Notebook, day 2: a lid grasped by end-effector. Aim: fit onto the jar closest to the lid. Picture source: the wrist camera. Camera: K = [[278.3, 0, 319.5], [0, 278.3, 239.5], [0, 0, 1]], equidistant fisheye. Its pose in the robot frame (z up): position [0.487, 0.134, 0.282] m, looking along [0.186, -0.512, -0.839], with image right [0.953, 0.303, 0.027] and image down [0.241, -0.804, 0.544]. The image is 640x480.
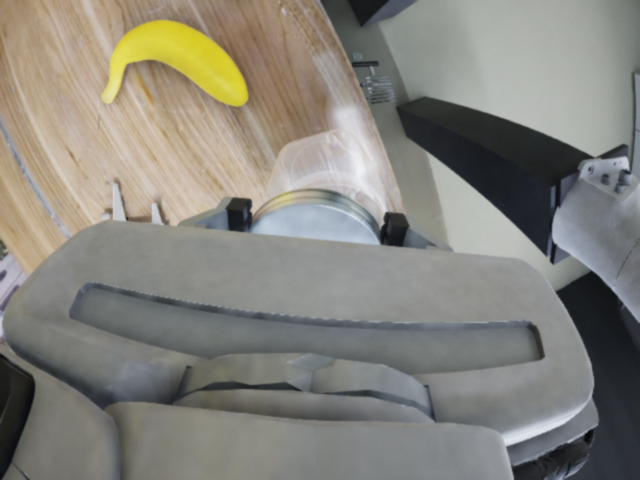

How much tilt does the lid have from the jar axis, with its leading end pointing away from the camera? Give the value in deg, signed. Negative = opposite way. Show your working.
If it were straight, the lid would be seen about 35° from end-on
It's seen about 40° from end-on
Its tail end leans 40 - 35 = 5° farther from the camera, so its leading end points closer to the camera
So: -5
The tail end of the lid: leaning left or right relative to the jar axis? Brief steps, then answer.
Leading end at (313, 248)
10 mm back along its center line: (312, 259)
If it were straight, that would be at (313, 258)
The difference has a component of 1.3 px left
At about 1.72 px/mm, that's 1.3 / 1.72 = 0.8 mm
Its tail end leans asin(0.8 / 10) = 5° that way, so its leading end points right
So: left
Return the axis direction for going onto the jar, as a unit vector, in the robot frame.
[0.00, 0.00, -1.00]
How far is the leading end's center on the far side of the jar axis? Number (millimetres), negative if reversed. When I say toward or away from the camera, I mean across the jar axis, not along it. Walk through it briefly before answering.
Leading end at (313, 248), jar at (332, 237)
Gap along the axis ≈ 13.3 mm
Pushed straight on, it lands at (313, 237)
Its miss has a component of 1.9 px closer to the camera
Scale that way ≈ 1.3 px/mm
Offset = 1.9 / 1.3 = 1.5 mm
So: -1.5
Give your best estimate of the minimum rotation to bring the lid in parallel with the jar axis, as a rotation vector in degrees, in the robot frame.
[-6, 2, 0]
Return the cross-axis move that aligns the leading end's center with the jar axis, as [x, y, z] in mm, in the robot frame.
[11.9, 3.0, 0.0]
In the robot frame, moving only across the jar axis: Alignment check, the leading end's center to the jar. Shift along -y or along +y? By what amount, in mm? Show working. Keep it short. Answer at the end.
Move right ≈ 12.2 mm, along [0.93, 0.36, 0.00]
Move farther from the camera ≈ 1.5 mm, along [0.36, -0.93, 0.00]
y: 12.2 × 0.36 + 1.5 × -0.93 = 3.0 mm
So: +y, 3.0 mm
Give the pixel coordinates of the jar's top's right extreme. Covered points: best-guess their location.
(389, 234)
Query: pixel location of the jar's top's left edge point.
(274, 241)
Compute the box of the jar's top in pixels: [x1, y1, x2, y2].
[273, 183, 389, 281]
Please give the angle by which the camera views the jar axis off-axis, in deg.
33°
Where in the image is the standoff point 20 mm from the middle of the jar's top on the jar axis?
(334, 256)
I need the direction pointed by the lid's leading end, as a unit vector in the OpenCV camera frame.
[0.04, -0.62, 0.79]
